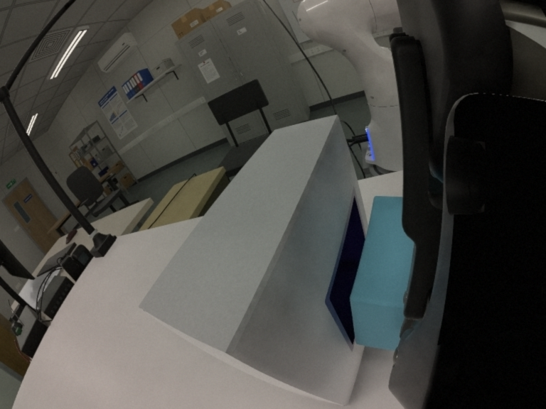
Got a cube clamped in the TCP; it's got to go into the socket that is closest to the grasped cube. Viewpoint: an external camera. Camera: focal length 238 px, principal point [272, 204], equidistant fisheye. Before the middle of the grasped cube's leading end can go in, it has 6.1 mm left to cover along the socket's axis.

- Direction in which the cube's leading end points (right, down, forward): [-0.85, -0.04, 0.52]
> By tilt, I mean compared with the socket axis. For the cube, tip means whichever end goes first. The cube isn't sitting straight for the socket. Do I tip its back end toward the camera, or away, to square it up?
Toward
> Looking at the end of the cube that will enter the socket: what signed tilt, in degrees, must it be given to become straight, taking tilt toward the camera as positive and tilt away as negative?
-3°
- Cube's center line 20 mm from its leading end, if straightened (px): [404, 275]
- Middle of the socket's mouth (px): [356, 275]
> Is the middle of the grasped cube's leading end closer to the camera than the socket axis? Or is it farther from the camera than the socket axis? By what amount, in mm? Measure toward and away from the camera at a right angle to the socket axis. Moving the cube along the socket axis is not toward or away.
Hard to tell from this view: somewhere between 8 mm closer and 3 mm farther. A closer look or another angle would help.
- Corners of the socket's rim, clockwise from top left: [354, 194], [370, 262], [352, 345], [328, 298]
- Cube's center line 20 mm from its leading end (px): [403, 279]
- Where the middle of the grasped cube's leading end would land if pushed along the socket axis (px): [356, 275]
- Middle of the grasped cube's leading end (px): [367, 275]
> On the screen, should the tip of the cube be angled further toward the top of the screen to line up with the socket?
No
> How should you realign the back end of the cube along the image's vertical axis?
Tilt it up
